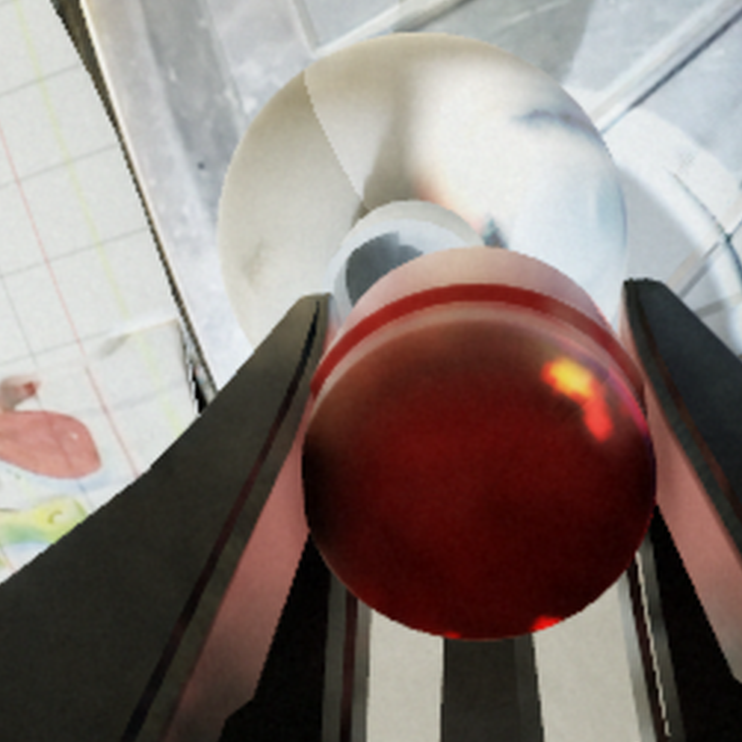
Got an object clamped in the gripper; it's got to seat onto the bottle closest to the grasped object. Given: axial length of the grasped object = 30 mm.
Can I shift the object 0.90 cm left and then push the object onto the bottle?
No. Tilt the object's back end 3° toward the bottom of the picture, pivoting on its leading end. Then make that move, and guide it straight on.
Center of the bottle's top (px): (406, 303)
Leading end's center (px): (477, 385)
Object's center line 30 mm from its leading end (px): (479, 499)
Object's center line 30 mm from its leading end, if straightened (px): (479, 520)
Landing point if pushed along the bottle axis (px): (476, 300)
